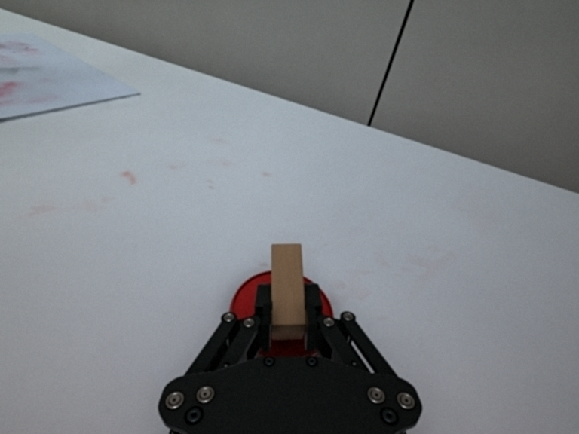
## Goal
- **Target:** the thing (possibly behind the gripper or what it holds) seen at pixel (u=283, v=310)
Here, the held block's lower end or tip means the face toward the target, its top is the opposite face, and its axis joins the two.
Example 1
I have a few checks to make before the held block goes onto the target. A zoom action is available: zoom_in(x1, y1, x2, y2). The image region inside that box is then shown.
zoom_in(180, 200, 360, 380)
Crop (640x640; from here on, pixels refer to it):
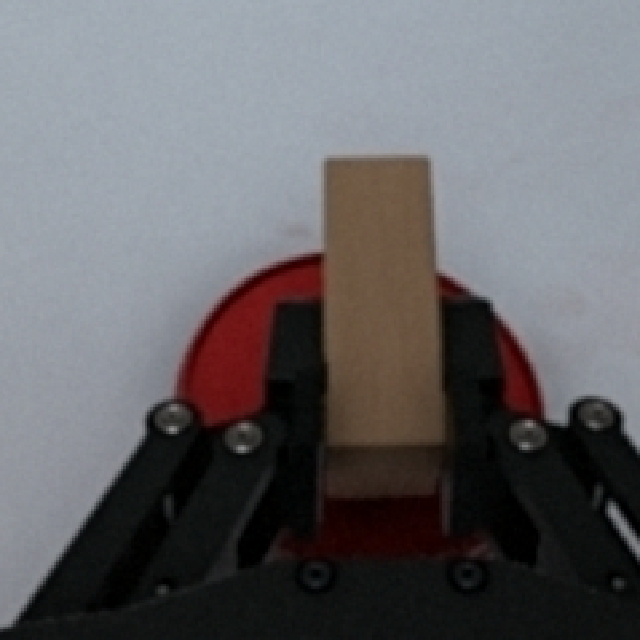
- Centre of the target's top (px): (366, 392)
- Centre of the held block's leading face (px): (376, 357)
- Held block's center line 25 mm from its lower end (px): (380, 301)
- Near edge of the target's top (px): (319, 566)
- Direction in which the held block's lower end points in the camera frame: [-0.03, 0.55, 0.83]
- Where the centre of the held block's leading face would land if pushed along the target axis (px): (367, 389)

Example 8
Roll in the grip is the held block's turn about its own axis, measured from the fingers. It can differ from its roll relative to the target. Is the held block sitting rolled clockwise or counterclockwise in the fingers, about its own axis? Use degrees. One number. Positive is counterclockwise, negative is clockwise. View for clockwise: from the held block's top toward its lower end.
1.3

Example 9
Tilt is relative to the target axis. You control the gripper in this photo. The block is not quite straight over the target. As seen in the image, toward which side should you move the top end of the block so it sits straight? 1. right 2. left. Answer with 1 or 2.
1

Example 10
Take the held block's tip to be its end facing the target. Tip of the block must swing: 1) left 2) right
1

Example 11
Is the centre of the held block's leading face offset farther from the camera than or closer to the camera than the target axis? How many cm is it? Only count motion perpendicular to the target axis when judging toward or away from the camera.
Farther, 0.07 cm

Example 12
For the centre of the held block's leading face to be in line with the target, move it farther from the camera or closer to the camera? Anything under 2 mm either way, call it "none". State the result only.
none

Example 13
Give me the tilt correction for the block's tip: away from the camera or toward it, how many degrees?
Toward the camera, 18.1°

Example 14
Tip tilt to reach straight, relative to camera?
18.1° toward the camera.
